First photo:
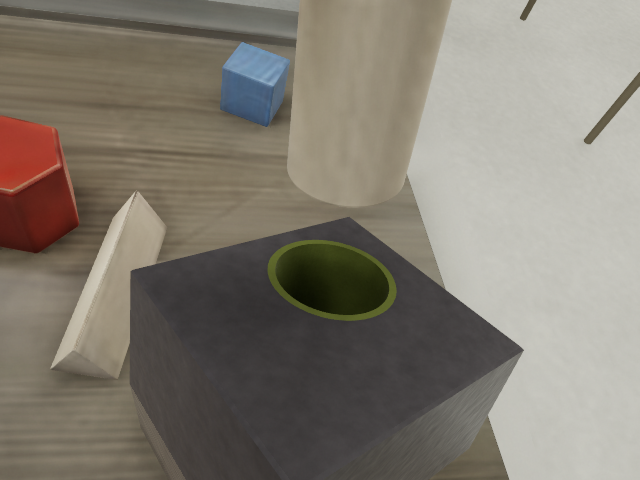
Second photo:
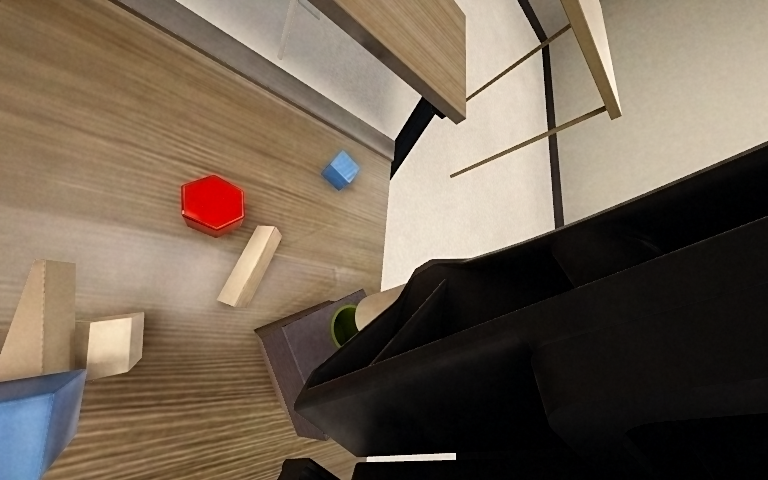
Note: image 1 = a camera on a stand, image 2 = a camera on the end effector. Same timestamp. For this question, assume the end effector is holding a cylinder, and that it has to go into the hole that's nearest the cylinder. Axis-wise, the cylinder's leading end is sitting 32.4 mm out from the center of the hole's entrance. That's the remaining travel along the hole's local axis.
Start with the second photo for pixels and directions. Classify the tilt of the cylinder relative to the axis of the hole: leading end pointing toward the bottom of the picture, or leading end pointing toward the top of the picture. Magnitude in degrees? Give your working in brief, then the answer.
Leading end at (373, 316)
10 mm back along its center line: (381, 315)
If it were straight, that would be at (382, 313)
The difference has a component of 1.6 px toward the bottom of the picture
At about 1.56 px/mm, that's 1.6 / 1.56 = 1.0 mm
Its back end leans asin(1.0 / 10) = 6° that way, so its leading end points toward the top of the picture
Answer: up, 6 deg
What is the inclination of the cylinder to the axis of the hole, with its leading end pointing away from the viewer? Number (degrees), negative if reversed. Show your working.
Leading end at (373, 316)
10 mm back along its center line: (381, 315)
If it were straight, that would be at (382, 313)
The difference has a component of 1.9 px toward the viewer
At about 1.1 px/mm, that's 1.9 / 1.1 = 1.7 mm
Its back end leans asin(1.7 / 10) = 10° that way, so its leading end points away from the viewer
Answer: 10
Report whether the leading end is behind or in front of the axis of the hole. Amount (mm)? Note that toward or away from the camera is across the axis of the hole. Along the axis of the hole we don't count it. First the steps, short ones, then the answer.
The second photo: leading end at (373, 316), hole at (352, 328)
The first photo: leading end at (345, 172), hole at (332, 276)
Let g be the gap along the axis, d the offset away from the second photo's camera, and s the offset downward in the second photo
s ≈ -1.6 mm
In the second photo it looks 16.0 mm out along the axis: 0.58 g + 0.82 d + 0.01 s = 16.0
In the first photo it looks 26.0 mm out along the axis: 0.82 g + 0.38 d - 0.43 s = 26.0
Solving: g = 32.5 mm, d = -3.4 mm
Answer: in front, 3.4 mm
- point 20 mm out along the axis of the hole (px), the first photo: (348, 216)
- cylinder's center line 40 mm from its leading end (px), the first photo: (372, 8)
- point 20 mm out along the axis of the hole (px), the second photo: (367, 322)
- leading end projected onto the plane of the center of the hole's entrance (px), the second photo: (348, 327)
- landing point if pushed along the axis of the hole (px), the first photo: (320, 274)
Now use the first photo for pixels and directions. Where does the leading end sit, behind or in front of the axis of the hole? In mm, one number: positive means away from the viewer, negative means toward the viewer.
-0.9
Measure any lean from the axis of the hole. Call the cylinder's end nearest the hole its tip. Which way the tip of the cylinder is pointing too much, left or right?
It points too much to the right.
